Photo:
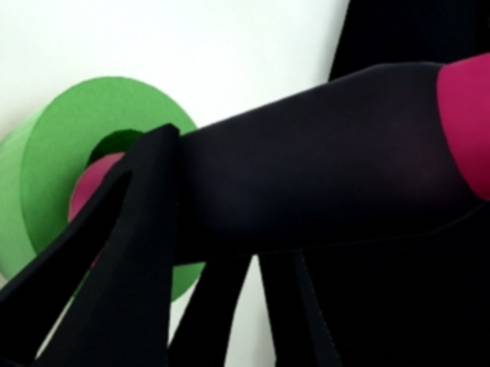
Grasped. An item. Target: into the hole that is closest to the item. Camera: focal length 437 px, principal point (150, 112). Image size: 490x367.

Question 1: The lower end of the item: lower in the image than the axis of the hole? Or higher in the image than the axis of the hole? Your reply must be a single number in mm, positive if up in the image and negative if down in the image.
-8.5

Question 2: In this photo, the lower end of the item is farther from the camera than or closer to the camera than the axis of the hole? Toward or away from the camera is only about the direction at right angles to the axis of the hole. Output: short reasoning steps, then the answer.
Leading end at (121, 215), hole at (135, 186)
Gap along the axis ≈ 3.6 mm
Pushed straight in, it lands at (115, 216)
Its miss has a component of 25.4 px closer to the camera
Scale that way ≈ 2.39 px/mm
Offset = 25.4 / 2.39 = 10.6 mm
Answer: Closer

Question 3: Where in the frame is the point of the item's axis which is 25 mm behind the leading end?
(166, 207)

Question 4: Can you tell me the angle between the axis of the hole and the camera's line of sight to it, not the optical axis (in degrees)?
35

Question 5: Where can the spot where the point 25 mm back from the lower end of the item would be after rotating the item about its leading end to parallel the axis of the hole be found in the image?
(166, 206)

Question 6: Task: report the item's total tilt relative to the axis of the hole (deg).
0
